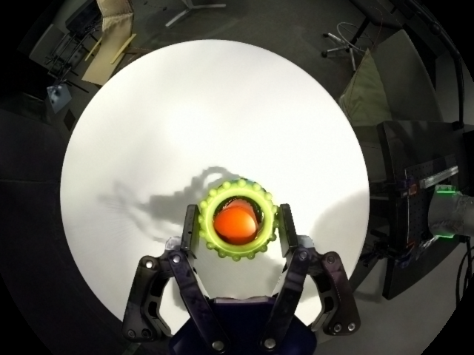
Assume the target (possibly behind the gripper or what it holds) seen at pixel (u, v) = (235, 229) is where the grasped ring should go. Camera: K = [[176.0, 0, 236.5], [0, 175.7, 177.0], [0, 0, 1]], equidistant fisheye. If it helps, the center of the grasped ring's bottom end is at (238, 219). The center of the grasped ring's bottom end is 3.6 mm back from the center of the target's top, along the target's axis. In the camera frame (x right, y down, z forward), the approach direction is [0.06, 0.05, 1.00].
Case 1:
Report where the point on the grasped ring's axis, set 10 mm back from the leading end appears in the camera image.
(238, 221)
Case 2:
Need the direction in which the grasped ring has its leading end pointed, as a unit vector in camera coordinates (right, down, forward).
[-0.03, 0.06, 1.00]
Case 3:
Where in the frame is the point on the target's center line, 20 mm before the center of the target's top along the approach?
(233, 235)
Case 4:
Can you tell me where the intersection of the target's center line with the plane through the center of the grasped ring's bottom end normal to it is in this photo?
(234, 230)
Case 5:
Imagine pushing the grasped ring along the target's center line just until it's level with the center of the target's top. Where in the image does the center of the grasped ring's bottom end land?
(238, 218)
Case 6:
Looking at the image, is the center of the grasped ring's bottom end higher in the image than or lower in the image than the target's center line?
Higher
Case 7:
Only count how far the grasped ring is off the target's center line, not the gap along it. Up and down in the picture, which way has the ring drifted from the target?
Up
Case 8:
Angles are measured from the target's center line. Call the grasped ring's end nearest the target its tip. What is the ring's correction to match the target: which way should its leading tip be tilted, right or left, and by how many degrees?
Right, 5 degrees
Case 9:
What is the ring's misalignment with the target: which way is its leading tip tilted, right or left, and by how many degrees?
Left, 5 degrees
